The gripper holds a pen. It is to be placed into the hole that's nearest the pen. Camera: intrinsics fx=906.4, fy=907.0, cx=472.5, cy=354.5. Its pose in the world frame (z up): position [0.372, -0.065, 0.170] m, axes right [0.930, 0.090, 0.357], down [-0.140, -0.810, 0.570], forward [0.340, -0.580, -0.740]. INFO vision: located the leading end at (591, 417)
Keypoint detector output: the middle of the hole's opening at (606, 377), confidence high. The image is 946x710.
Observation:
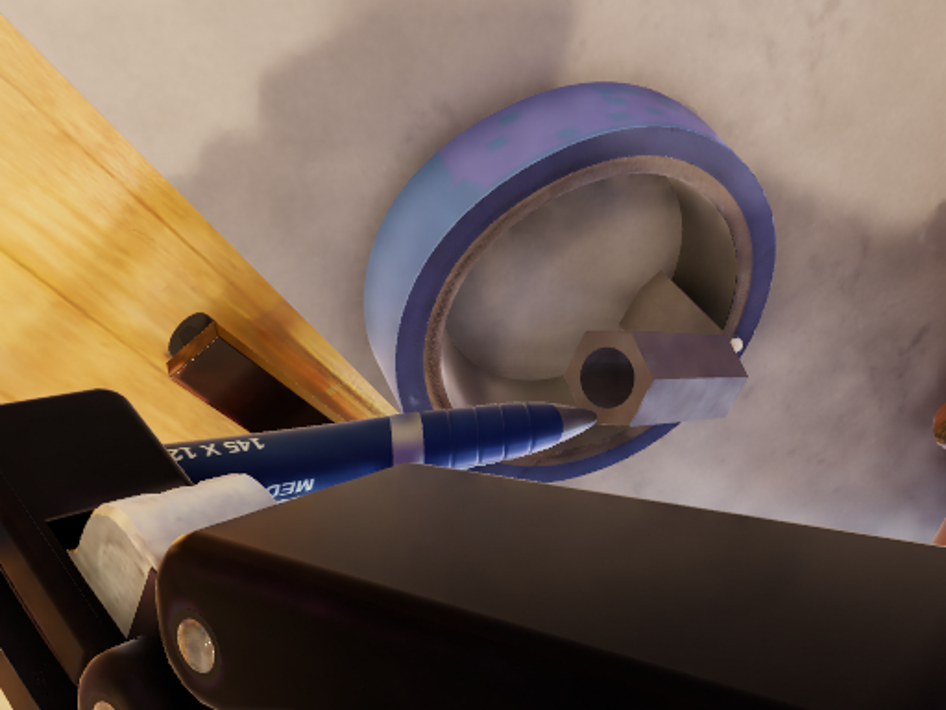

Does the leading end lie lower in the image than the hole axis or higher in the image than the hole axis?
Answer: lower
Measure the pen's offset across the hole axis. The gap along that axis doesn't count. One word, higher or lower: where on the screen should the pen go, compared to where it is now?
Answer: higher
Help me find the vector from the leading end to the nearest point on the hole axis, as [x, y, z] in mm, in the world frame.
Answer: [2.0, 7.4, -3.3]
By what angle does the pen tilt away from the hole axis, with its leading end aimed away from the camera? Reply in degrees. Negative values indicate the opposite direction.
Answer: -4
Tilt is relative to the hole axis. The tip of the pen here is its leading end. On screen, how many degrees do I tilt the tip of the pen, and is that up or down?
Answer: 3°, down
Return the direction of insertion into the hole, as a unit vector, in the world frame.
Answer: [0.88, -0.37, -0.30]
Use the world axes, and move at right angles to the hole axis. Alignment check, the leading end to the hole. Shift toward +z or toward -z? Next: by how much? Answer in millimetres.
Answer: -z, 3 mm
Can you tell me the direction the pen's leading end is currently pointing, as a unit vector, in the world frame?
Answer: [0.91, -0.29, -0.28]
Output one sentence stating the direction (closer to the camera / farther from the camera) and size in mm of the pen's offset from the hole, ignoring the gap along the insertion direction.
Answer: The pen is 2 mm farther from the camera.
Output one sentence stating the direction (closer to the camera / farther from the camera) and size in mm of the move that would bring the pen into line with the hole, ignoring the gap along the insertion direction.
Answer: Move it 2 mm closer to the camera.
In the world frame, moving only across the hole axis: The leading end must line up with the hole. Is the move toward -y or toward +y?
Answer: +y
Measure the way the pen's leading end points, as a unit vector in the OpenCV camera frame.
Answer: [0.72, -0.05, 0.69]
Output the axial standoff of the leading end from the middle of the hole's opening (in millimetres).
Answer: 3 mm
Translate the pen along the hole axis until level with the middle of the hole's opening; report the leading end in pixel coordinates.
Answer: (599, 416)
